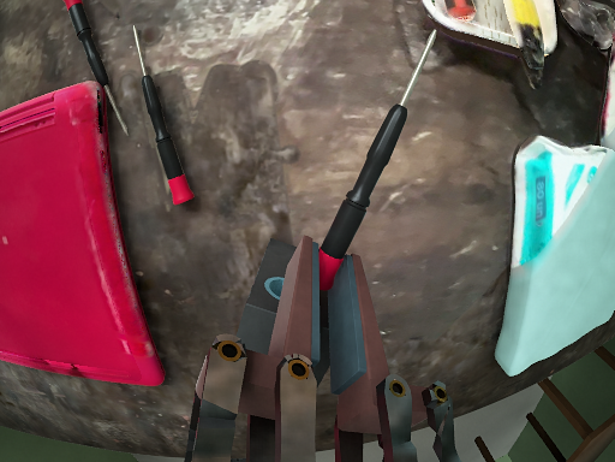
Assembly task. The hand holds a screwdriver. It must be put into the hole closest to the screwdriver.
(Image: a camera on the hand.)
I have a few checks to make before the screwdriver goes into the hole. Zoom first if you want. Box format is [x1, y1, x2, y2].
[180, 150, 410, 380]
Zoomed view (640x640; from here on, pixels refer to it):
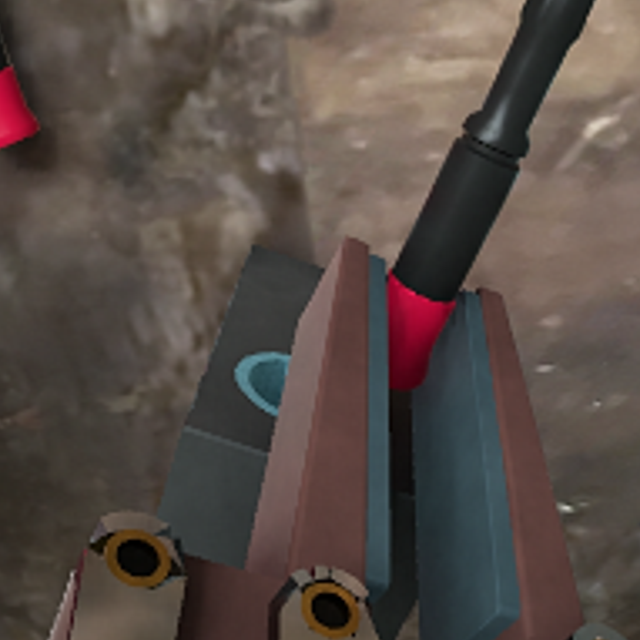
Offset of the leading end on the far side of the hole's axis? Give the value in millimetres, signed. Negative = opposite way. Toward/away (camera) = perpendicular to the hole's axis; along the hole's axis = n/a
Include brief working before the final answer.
Leading end at (382, 366), hole at (302, 390)
Gap along the axis ≈ 11.3 mm
Pushed straight in, it lands at (359, 422)
Its miss has a component of 9.3 px closer to the camera
Scale that way ≈ 2.75 px/mm
Offset = 9.3 / 2.75 = 3.4 mm
Answer: -3.4
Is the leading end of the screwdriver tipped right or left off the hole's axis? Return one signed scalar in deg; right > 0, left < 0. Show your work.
Leading end at (382, 366)
50 mm back along its center line: (520, 87)
If it were straight, that would be at (497, 77)
The difference has a component of 24.0 px right
At about 6.74 px/mm, that's 24.0 / 6.74 = 3.6 mm
Its rear end leans asin(3.6 / 50) = 4° that way, so its leading end points left
Answer: -4
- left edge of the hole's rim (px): (250, 368)
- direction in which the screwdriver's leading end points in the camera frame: [-0.40, 0.87, 0.30]
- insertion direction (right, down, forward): [-0.33, 0.90, 0.28]
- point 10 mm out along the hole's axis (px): (321, 341)
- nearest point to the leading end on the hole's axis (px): (323, 334)
